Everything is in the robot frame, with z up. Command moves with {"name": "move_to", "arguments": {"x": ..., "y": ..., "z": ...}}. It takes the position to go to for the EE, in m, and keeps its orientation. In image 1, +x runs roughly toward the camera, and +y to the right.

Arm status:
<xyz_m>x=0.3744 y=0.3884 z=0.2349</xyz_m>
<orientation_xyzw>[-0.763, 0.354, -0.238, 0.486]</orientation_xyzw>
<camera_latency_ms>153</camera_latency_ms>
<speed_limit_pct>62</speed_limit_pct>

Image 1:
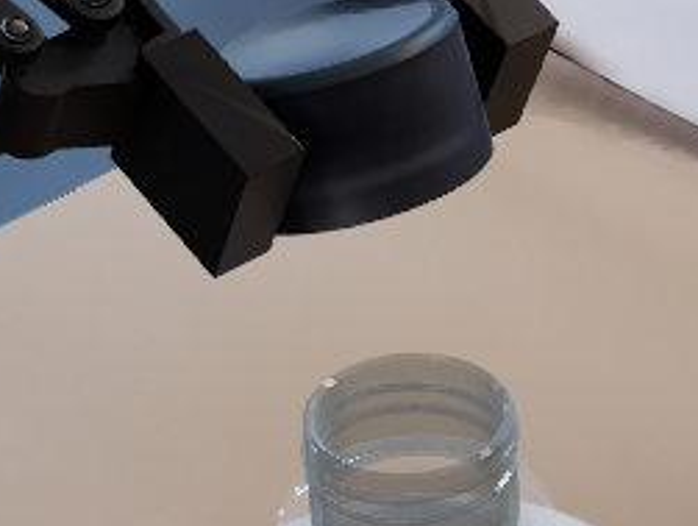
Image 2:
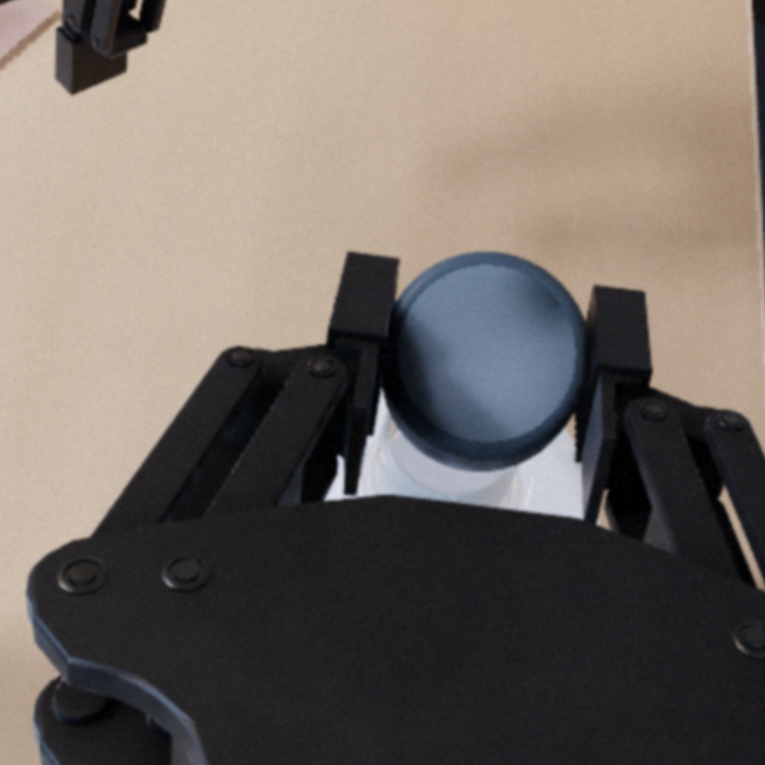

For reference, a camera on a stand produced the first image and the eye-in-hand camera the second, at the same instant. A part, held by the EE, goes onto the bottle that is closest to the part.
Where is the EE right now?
x=0.3744 y=0.3884 z=0.2349

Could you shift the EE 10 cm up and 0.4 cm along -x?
{"name": "move_to", "arguments": {"x": 0.3704, "y": 0.3884, "z": 0.3349}}

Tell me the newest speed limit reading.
62%
